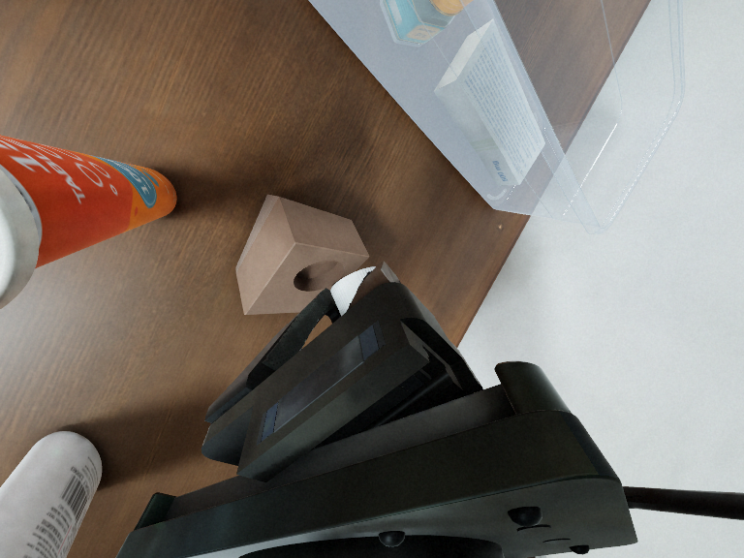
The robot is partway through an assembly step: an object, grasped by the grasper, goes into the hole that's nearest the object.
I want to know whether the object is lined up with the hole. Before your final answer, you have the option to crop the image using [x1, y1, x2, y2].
[260, 130, 460, 330]
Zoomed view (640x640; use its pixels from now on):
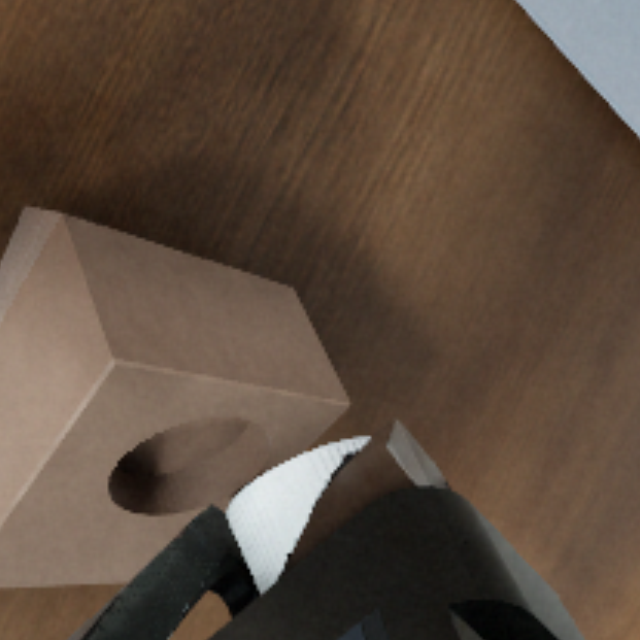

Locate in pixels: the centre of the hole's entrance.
(192, 469)

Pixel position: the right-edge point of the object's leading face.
(387, 448)

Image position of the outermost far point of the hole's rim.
(211, 503)

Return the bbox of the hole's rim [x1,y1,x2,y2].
[108, 417, 271, 515]

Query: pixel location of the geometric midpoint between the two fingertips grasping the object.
(321, 493)

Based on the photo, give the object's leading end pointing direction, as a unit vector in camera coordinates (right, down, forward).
[-0.42, -0.87, 0.27]

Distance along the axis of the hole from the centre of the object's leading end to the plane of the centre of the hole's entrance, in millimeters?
15.0 mm

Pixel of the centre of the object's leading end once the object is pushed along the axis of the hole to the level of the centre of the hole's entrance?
(277, 414)

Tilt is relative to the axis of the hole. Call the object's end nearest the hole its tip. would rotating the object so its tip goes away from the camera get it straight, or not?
yes

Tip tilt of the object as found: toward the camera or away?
As found, the tip is tilted 9.5° toward the camera.

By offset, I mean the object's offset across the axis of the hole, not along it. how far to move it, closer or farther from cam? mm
farther, 7.1 mm

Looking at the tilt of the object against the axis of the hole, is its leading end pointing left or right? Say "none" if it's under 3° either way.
none

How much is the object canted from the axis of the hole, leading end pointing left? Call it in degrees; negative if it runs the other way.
1.3

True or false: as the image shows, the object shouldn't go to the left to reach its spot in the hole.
False

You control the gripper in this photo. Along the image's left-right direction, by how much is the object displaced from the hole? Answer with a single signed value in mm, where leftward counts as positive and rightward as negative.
-18.1 mm

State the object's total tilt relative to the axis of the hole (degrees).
9.6
